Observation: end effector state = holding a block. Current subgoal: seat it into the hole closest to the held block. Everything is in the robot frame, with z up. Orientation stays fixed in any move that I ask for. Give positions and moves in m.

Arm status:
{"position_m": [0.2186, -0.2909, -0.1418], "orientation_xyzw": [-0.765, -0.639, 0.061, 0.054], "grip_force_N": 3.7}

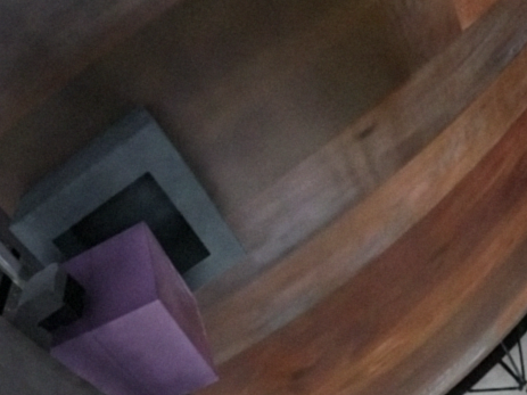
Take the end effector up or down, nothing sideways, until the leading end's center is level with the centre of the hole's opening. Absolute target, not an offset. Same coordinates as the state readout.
[0.2186, -0.2909, -0.1465]
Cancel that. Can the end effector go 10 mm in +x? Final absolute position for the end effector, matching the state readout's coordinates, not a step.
[0.2286, -0.2909, -0.1418]
